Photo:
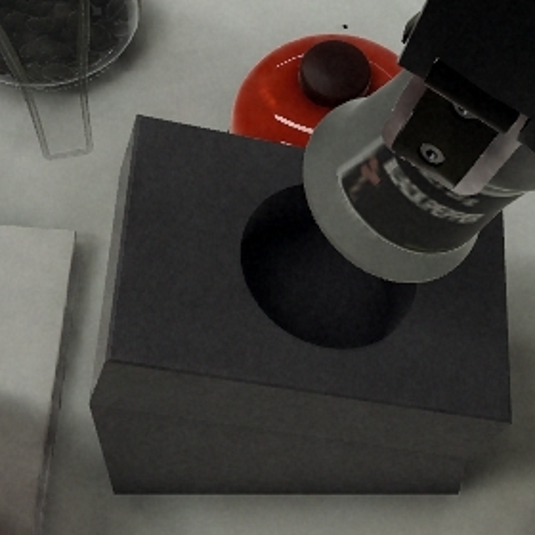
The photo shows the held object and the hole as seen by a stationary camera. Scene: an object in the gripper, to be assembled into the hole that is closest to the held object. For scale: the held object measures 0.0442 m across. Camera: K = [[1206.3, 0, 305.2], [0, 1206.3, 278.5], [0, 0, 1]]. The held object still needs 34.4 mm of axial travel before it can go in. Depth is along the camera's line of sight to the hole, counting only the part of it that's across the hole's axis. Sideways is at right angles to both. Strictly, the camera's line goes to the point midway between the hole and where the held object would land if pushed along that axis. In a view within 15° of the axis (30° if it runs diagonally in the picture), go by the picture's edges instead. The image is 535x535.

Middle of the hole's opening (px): (330, 263)
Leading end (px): (391, 191)
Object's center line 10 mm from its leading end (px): (413, 172)
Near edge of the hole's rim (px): (284, 330)
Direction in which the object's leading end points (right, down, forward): [-0.42, 0.34, 0.84]
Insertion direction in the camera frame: [-0.28, 0.44, 0.85]
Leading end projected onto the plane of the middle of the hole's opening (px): (343, 260)
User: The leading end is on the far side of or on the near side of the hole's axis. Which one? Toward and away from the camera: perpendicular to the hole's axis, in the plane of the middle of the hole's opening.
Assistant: Far side
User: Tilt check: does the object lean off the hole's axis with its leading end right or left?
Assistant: Left
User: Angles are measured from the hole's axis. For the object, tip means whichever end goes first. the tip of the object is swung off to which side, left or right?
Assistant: left
